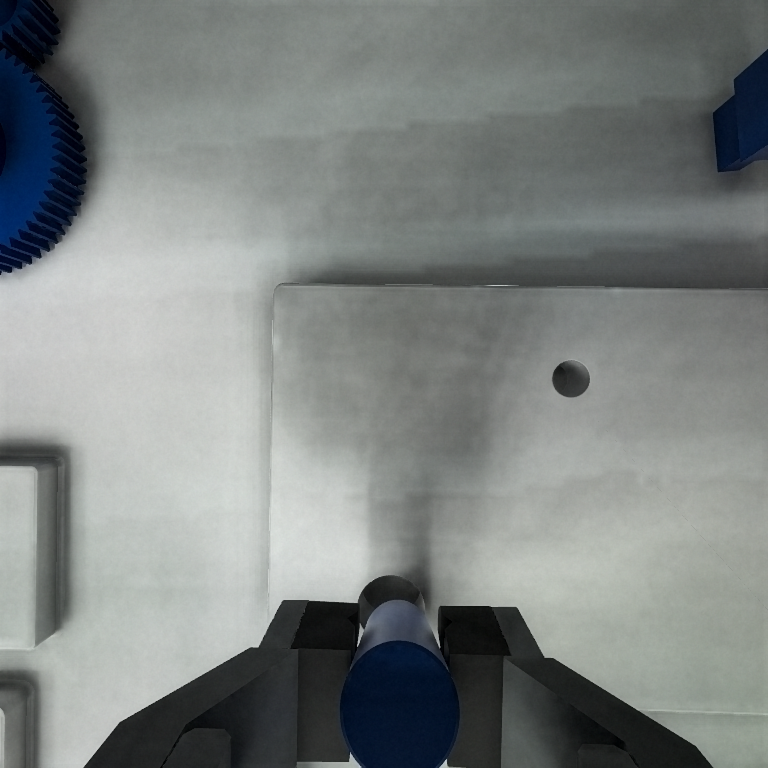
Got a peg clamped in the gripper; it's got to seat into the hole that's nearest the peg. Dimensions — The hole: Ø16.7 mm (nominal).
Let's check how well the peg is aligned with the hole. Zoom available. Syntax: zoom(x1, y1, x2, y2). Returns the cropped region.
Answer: zoom(260, 488, 540, 768)
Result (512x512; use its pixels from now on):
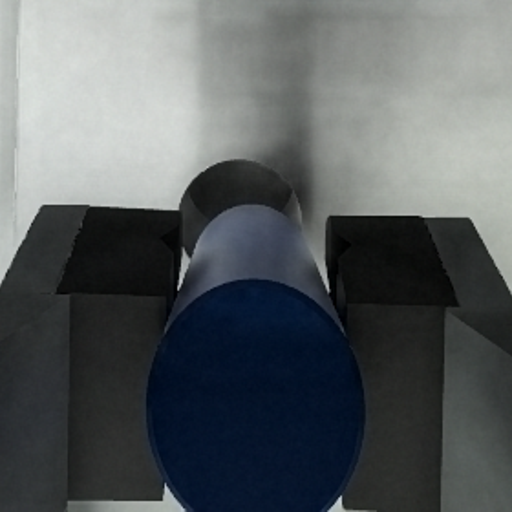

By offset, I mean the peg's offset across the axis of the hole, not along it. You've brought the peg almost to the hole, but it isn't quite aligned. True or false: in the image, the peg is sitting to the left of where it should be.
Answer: False

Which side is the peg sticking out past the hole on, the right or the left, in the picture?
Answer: right

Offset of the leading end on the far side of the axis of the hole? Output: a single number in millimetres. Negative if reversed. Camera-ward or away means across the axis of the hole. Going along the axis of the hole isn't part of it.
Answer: 4

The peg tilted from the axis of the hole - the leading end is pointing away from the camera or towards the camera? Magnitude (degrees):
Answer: Away, 21°

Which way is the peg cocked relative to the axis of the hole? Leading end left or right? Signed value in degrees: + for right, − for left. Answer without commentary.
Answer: 0

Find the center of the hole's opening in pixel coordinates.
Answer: (239, 221)

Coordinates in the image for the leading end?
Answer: (252, 272)

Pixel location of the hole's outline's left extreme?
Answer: (177, 221)

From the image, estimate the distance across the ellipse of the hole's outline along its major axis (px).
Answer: 123 px

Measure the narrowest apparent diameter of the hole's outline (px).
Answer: 120 px

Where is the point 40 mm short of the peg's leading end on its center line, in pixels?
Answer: (254, 367)

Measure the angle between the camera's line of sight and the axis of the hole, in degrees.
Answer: 28°

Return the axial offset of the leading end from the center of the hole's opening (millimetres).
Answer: 5 mm

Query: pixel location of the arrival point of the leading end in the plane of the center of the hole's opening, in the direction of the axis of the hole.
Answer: (252, 251)

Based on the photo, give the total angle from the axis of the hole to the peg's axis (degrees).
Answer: 21°
